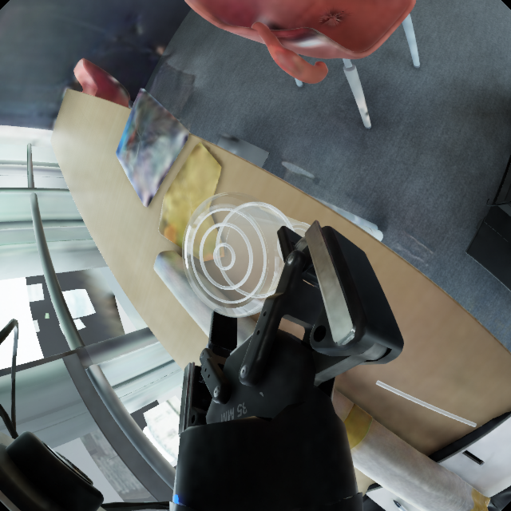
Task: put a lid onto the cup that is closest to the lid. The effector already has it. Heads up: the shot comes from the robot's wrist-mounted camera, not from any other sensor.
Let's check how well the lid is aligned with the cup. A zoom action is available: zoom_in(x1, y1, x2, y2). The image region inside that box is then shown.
zoom_in(160, 140, 370, 350)
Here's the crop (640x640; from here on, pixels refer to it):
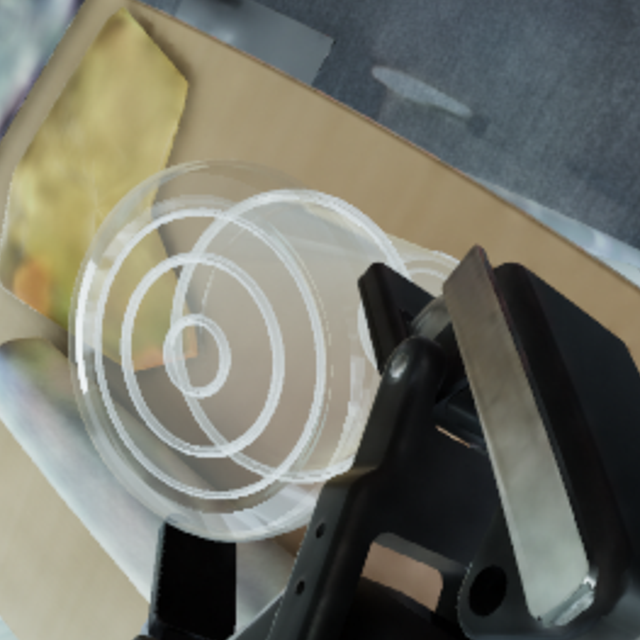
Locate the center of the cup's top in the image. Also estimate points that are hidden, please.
(280, 337)
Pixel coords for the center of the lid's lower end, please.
(216, 352)
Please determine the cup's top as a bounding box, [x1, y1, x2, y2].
[169, 189, 418, 481]
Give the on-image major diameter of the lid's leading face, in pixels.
380 px
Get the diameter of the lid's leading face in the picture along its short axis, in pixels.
303 px
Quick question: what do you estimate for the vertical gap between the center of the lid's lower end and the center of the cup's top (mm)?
47 mm
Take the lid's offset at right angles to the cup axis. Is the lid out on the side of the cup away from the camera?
No
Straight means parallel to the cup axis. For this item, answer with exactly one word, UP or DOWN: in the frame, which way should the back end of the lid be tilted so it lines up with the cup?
UP
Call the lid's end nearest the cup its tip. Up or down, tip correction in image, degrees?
Down 2°
